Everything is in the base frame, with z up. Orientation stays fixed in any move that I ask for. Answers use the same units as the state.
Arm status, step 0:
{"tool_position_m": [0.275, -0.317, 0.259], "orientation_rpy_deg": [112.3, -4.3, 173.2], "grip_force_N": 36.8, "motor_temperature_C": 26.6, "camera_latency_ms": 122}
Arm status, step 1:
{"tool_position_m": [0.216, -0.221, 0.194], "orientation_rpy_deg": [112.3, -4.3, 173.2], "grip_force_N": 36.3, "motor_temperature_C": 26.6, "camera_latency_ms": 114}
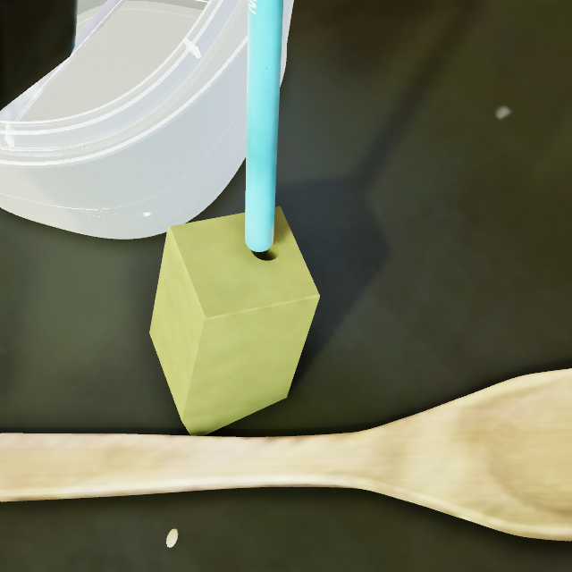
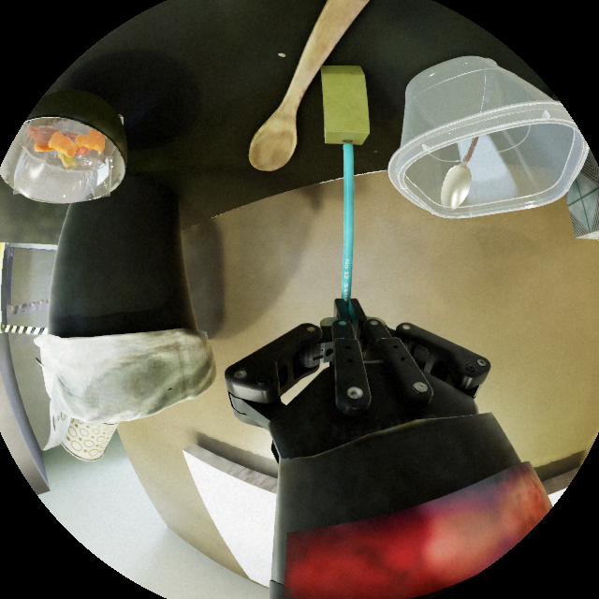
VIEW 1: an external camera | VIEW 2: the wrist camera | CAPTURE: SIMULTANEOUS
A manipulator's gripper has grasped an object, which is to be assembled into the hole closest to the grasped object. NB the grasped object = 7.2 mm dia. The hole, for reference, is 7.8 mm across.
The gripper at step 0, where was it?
[0.275, -0.317, 0.259]

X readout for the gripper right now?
0.216
